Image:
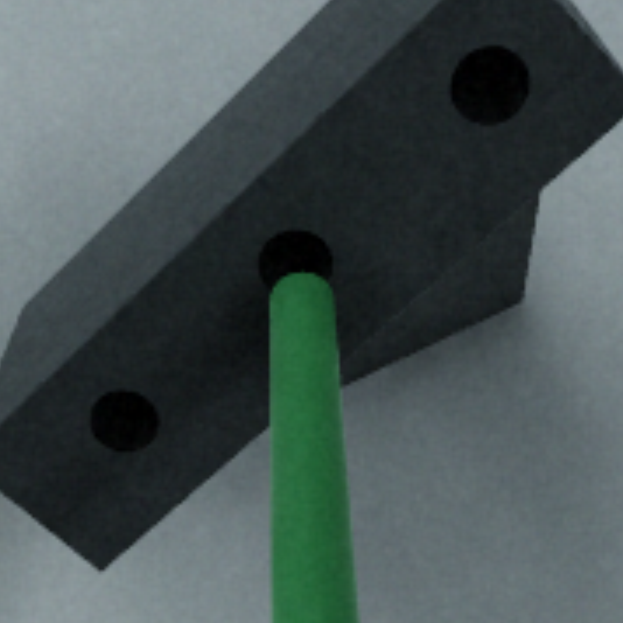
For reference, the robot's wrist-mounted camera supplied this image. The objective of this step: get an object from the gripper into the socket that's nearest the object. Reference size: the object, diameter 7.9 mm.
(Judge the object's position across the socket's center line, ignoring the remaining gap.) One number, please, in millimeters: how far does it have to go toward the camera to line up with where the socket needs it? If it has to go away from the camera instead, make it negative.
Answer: +2.7 mm
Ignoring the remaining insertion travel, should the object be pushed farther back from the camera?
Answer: No.
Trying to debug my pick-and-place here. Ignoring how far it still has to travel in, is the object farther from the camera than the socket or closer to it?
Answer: Farther
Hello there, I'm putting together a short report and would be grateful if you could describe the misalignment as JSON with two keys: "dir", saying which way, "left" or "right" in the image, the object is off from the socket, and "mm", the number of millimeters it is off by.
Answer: {"dir": "right", "mm": 0.8}
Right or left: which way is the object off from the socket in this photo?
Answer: It's off to the right.
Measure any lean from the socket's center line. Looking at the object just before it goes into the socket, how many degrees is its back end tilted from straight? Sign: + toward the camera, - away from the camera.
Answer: -4°
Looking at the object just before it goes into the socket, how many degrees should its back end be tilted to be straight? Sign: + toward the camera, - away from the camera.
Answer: +4°
